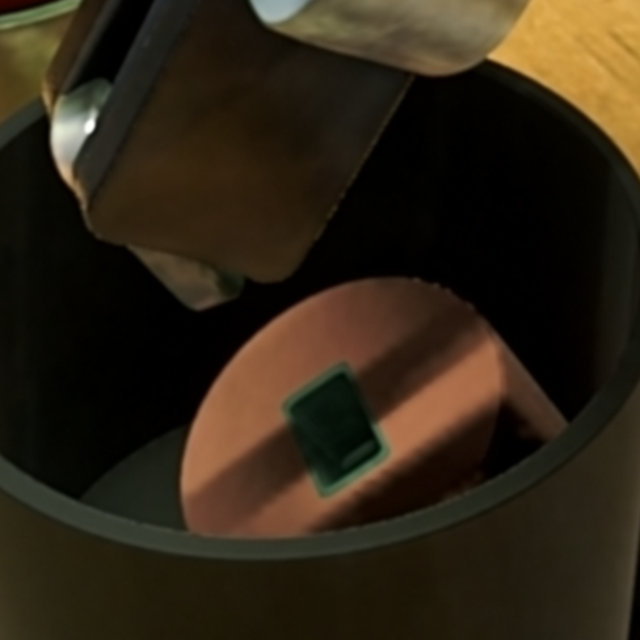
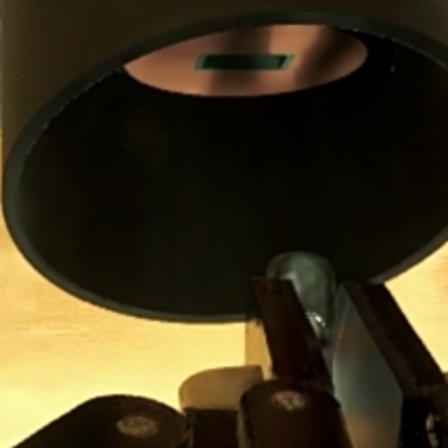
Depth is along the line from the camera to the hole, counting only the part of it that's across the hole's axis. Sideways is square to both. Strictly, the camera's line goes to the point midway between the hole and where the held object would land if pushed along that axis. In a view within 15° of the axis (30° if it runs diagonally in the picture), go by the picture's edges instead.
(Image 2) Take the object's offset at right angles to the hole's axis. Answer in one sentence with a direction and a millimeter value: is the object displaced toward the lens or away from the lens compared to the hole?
It is displaced 3.2 mm toward the lens.

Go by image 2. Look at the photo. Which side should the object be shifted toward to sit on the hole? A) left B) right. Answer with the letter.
A

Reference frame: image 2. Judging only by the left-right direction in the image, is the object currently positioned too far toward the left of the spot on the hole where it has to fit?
No
